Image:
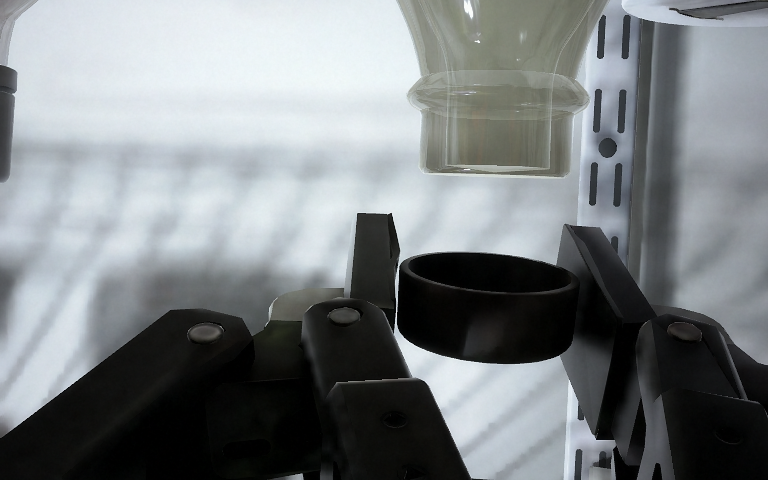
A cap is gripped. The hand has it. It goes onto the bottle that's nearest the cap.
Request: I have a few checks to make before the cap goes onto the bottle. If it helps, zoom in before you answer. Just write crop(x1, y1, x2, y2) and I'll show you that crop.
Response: crop(320, 90, 590, 360)
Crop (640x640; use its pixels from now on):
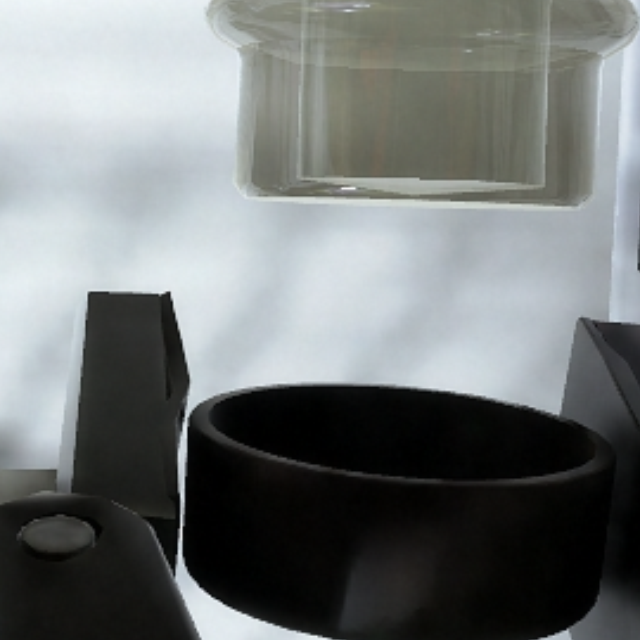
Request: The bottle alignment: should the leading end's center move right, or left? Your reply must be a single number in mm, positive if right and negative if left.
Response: +0.1
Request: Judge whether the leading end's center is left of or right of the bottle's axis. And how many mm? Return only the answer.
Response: 0.1 mm left
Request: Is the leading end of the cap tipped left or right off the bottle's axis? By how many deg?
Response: 2° right
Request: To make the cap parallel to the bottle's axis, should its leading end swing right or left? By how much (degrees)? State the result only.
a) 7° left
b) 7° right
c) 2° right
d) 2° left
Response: d
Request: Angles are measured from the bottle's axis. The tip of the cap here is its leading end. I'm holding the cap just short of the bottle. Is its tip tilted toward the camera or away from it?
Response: Toward the camera.
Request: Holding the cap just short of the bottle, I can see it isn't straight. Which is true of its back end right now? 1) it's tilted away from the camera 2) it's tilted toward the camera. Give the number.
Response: 1
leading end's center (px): (400, 428)
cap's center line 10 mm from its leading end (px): (388, 563)
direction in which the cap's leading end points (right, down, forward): [0.06, -0.98, -0.20]
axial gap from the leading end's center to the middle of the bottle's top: 15.8 mm
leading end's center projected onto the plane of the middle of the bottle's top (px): (410, 205)
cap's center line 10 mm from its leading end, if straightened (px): (394, 568)
